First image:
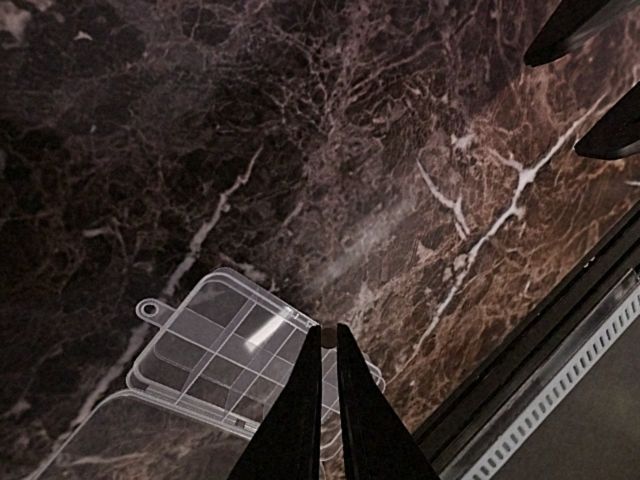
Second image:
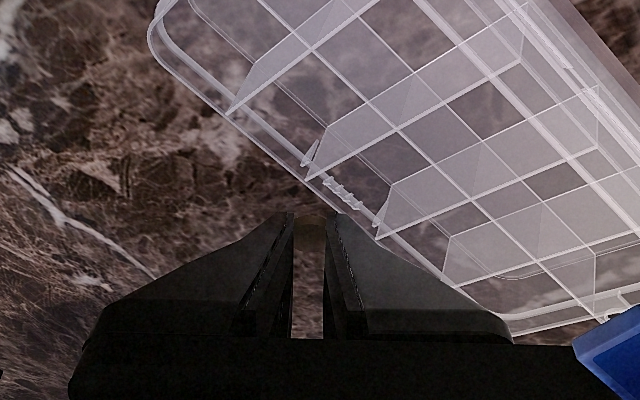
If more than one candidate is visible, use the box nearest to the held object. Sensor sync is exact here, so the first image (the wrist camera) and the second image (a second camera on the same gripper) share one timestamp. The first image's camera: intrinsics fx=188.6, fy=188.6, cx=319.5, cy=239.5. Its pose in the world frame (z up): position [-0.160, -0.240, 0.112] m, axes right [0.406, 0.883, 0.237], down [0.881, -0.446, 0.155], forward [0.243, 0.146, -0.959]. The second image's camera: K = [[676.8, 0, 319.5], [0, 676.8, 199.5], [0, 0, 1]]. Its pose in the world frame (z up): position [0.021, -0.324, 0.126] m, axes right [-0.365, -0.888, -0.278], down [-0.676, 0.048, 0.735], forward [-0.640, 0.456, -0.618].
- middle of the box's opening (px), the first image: (297, 360)
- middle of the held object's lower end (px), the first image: (328, 333)
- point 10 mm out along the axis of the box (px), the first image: (299, 376)
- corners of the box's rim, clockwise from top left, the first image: (296, 327), (330, 348), (297, 391), (260, 374)
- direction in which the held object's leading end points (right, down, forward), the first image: [0.03, -0.14, 0.99]
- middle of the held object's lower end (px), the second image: (310, 224)
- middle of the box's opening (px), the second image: (384, 190)
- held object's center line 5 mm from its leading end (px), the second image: (310, 241)
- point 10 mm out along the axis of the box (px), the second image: (374, 222)
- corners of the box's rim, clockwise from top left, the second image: (306, 181), (396, 131), (468, 199), (374, 238)
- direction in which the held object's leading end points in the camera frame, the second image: [0.02, -0.78, 0.62]
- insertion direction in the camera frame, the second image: [0.28, -0.73, 0.62]
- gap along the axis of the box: 3.3 mm
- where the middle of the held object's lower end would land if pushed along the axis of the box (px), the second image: (314, 214)
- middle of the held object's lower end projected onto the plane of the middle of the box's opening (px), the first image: (326, 329)

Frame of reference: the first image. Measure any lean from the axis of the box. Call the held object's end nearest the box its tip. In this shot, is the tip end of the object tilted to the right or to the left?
It's tilted to the right.

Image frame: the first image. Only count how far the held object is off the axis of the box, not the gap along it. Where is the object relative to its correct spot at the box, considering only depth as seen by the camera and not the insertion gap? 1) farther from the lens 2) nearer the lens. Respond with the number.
2

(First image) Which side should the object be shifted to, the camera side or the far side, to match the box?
The far side, 11.4 mm.

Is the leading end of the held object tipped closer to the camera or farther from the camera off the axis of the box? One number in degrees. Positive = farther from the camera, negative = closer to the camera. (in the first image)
+5
